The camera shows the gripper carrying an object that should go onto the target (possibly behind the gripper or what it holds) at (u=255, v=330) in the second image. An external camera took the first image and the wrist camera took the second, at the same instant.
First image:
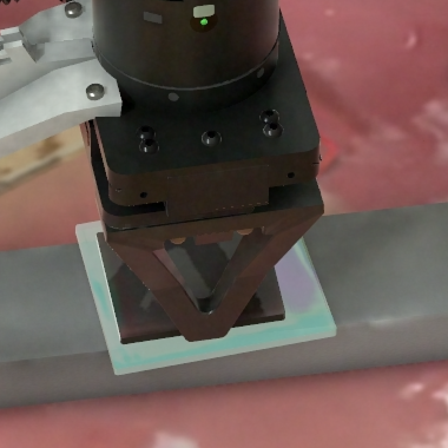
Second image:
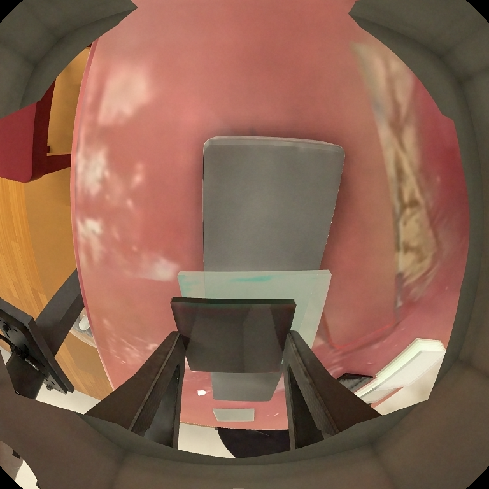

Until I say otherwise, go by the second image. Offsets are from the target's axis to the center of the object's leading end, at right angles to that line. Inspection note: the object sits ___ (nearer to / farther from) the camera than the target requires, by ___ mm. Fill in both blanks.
Nearer to, 6.0 mm
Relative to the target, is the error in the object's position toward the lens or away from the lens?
Toward the lens
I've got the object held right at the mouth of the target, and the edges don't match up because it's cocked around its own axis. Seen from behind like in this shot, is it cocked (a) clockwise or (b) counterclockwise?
a
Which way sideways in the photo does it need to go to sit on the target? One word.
right
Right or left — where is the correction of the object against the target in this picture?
Right
